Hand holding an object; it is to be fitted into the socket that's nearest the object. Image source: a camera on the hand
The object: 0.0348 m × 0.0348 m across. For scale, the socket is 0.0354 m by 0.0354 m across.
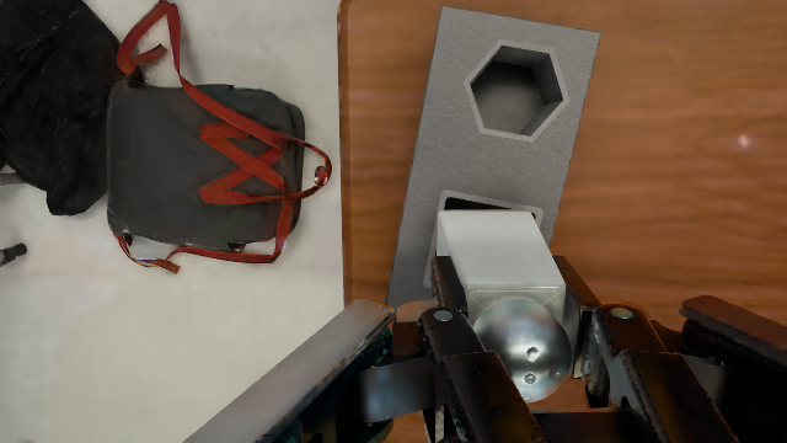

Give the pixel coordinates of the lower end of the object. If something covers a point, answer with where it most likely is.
(481, 251)
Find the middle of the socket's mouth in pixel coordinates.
(481, 248)
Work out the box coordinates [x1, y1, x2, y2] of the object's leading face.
[435, 208, 530, 292]
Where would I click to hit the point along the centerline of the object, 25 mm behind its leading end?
(492, 280)
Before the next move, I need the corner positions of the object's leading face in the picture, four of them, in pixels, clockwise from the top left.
(437, 209), (530, 208), (523, 292), (435, 292)
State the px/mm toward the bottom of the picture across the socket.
2.5
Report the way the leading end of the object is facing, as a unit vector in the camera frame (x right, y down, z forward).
[0.01, -0.33, 0.94]
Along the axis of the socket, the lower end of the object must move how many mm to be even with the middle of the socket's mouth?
Unclear from nearly end-on: about 0 to 9 mm. A look from the side would help.
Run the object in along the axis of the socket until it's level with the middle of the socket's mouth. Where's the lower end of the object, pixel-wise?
(480, 248)
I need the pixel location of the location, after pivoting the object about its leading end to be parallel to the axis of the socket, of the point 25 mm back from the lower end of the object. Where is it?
(487, 268)
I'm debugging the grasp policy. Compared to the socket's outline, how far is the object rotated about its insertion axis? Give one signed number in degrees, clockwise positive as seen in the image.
-10°
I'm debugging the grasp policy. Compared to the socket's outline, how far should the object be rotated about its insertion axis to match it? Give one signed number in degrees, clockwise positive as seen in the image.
10°
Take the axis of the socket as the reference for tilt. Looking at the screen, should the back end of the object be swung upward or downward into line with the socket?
upward
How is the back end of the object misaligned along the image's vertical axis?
Tilted down
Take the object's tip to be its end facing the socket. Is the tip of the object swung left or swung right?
It's swung left.
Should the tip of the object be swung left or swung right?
It should be swung right.
